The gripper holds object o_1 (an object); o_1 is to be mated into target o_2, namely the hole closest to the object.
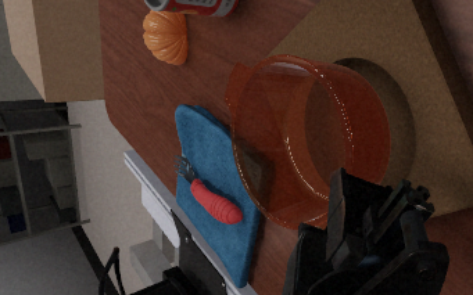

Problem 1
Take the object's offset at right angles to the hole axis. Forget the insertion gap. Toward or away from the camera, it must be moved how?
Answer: Toward the camera
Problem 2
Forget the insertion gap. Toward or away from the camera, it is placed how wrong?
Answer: Too far away from the camera
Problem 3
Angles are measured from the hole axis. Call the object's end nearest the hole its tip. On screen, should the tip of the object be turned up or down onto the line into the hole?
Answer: up
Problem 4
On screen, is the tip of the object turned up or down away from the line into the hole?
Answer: down
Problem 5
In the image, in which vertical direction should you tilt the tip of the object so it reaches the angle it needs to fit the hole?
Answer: Up
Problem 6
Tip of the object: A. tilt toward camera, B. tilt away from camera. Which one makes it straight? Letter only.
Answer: A
